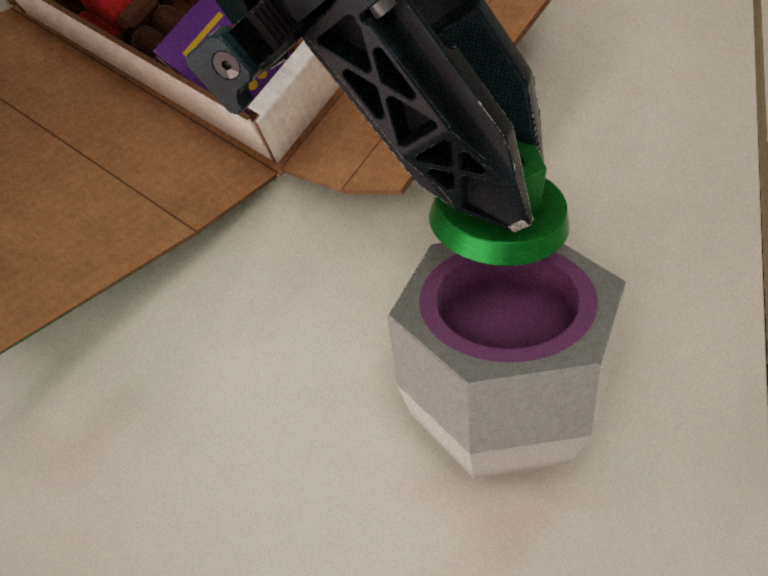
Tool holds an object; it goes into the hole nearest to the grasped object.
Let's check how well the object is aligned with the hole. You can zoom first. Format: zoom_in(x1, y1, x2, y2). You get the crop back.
zoom_in(410, 110, 690, 390)
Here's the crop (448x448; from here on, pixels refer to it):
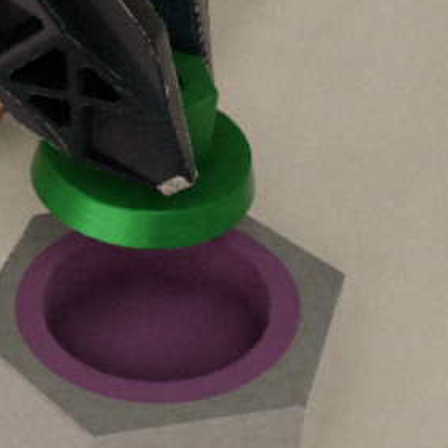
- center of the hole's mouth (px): (154, 300)
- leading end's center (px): (141, 176)
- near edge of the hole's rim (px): (155, 381)
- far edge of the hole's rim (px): (154, 228)
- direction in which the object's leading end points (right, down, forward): [0.00, 0.72, 0.69]
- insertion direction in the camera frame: [0.10, 0.75, 0.66]
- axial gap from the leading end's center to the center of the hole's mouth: 20.8 mm
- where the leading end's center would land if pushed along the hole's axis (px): (141, 261)
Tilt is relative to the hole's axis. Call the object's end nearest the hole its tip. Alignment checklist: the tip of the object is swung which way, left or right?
left
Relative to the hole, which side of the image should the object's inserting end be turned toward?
Right
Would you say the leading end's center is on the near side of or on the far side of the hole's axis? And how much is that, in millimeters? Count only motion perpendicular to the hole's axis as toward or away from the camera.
far side, 11.4 mm
